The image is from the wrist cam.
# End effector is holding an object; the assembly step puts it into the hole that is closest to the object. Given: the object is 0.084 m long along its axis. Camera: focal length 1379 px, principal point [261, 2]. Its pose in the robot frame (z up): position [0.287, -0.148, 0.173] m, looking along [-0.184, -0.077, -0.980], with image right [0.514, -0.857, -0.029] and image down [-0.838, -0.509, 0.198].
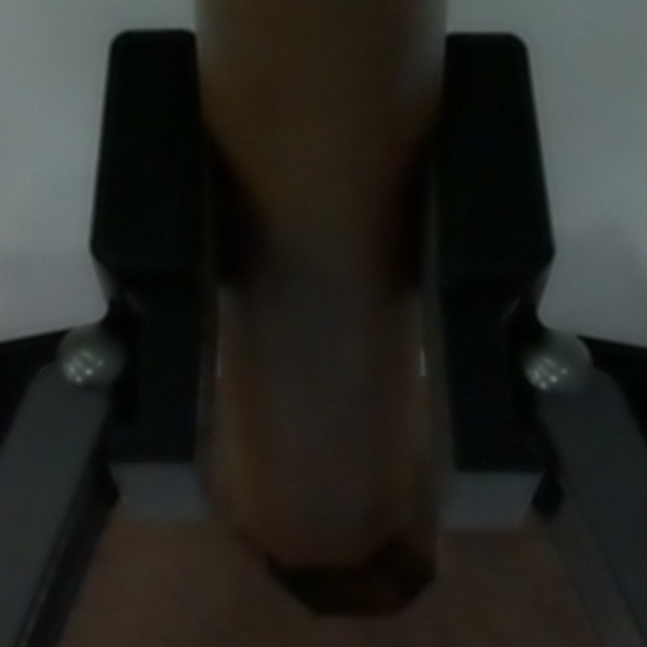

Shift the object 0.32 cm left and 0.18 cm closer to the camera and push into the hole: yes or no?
No. That move goes the wrong way. Swing the object's rear end 10.8° farther from the camera, pivoting on its leading end. Shift the object 0.32 cm right and 0.18 cm closer to the camera. Then guide it straight in.
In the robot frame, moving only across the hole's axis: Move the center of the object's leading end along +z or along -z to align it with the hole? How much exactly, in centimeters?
+z, 0.18 cm
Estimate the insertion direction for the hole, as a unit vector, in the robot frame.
[-0.81, -0.51, -0.30]
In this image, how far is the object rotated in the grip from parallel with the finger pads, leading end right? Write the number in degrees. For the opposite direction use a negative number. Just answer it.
-0.1
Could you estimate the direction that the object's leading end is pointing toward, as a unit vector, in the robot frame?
[-0.75, -0.47, -0.47]
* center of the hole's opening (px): [352, 538]
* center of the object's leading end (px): [320, 485]
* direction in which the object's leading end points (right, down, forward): [0.03, 0.77, 0.64]
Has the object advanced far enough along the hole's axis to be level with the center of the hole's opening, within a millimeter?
no
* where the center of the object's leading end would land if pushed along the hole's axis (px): [320, 523]
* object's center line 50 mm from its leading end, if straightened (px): [314, 49]
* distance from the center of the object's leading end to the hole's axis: 0.36 cm
